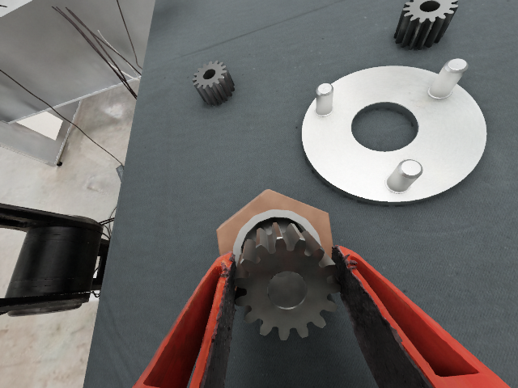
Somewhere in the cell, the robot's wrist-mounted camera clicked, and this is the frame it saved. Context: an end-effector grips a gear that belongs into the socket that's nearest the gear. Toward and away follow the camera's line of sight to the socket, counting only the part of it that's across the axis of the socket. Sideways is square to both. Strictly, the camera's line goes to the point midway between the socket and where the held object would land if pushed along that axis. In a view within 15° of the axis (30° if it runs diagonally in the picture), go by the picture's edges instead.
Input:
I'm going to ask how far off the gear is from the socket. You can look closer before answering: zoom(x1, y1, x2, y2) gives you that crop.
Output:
zoom(210, 180, 360, 330)
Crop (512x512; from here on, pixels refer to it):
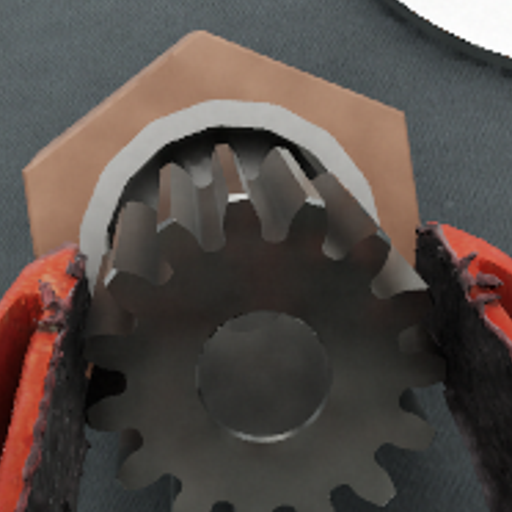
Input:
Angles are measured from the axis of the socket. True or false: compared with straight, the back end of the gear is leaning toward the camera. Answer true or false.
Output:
false
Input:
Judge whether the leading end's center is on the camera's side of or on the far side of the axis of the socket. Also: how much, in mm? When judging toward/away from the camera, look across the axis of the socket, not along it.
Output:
far side, 0.3 mm
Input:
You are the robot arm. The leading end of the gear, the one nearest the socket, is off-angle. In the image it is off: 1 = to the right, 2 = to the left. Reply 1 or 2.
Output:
1
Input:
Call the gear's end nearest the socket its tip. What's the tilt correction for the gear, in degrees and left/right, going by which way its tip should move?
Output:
5.6° left
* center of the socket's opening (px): (232, 253)
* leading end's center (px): (242, 282)
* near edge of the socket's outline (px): (174, 139)
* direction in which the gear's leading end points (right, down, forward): [0.01, -0.09, 1.00]
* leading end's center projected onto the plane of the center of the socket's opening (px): (229, 257)
